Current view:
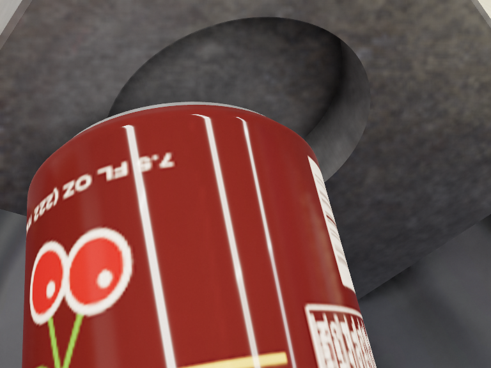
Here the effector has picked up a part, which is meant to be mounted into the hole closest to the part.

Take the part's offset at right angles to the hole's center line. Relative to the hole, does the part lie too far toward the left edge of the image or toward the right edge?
It lies too far toward the left edge.
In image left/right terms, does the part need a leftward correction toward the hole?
No
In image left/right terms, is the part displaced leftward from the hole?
Yes
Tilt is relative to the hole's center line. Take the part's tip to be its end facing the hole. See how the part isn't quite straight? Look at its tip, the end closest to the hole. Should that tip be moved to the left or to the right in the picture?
Left
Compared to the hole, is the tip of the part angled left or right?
Right.
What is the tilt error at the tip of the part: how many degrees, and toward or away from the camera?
12° toward the camera
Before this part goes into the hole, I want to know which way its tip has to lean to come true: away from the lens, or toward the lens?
Away from the lens
